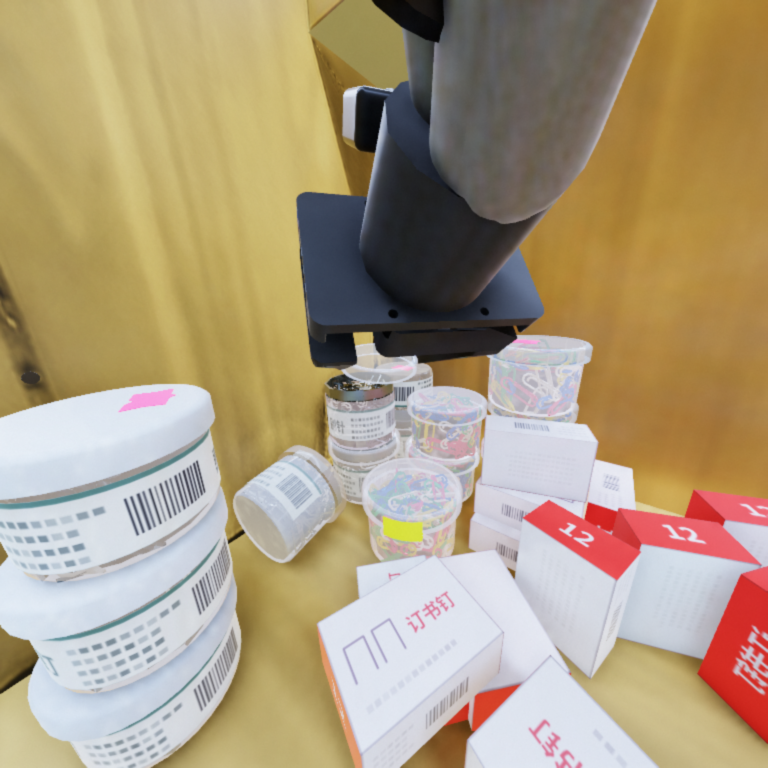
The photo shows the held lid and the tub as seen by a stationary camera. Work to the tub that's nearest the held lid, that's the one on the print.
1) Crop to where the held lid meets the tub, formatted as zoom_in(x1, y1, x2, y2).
zoom_in(280, 290, 460, 470)
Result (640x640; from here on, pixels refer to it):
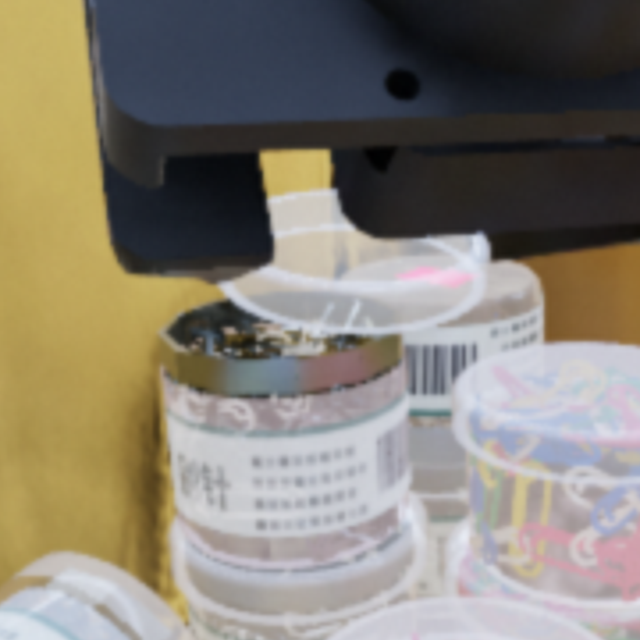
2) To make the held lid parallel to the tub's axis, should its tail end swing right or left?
left
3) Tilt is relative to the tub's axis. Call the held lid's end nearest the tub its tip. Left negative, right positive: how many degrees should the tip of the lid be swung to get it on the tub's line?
4°
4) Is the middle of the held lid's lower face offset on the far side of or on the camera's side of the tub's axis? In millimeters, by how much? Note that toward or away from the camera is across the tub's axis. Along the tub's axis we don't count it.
Unclear from this view: somewhere between 0.0 mm and 11.0 mm to the far side. I'd look again from closer, or from another side.
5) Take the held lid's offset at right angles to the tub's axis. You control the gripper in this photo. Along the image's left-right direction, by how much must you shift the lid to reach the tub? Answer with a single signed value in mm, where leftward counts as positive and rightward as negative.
+14.8 mm
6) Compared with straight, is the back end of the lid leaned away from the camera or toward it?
Toward the camera
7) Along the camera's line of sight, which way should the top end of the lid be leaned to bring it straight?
Away from the camera
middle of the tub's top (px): (282, 321)
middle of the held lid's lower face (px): (352, 273)
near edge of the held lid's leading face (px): (358, 334)
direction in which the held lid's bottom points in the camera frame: [-0.04, 0.89, 0.45]
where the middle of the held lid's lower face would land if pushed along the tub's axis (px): (353, 309)
